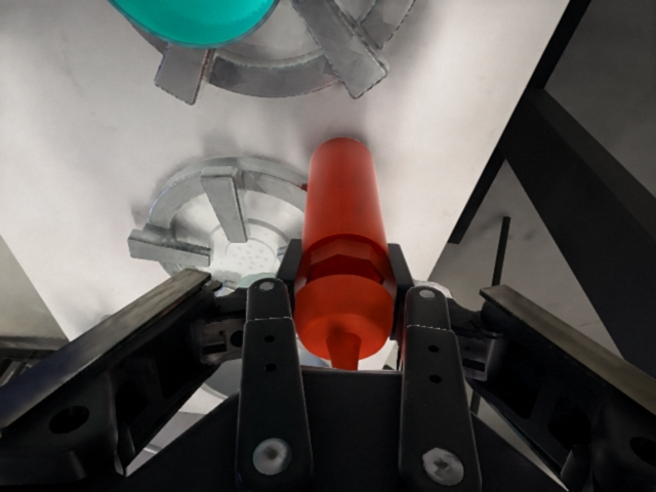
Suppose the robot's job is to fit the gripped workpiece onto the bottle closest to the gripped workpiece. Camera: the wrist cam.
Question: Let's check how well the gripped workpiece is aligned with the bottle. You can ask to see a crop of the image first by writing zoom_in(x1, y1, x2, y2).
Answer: zoom_in(260, 190, 460, 390)
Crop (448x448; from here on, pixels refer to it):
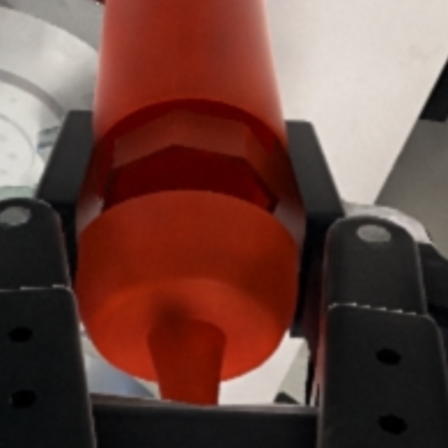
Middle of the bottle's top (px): (187, 207)
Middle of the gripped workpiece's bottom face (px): (185, 266)
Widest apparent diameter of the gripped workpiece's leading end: 228 px
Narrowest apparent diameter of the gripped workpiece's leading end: 142 px
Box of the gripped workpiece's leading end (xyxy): [71, 188, 299, 330]
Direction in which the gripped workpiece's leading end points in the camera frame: [0.04, -0.68, 0.74]
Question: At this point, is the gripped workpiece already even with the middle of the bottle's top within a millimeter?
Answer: No
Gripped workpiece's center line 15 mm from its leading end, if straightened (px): (182, 351)
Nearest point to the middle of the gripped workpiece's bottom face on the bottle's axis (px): (186, 260)
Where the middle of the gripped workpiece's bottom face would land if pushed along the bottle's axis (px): (186, 214)
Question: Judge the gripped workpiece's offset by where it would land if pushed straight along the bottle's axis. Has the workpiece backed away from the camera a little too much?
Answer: Yes
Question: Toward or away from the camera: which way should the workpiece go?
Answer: Toward the camera
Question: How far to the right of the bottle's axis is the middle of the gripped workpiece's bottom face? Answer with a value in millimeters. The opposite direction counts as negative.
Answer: 0
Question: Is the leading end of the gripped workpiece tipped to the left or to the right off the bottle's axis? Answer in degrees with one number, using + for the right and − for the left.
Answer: -1
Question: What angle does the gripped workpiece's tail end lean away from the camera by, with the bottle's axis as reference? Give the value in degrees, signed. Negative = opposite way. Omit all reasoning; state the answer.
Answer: -1
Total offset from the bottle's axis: 2 mm
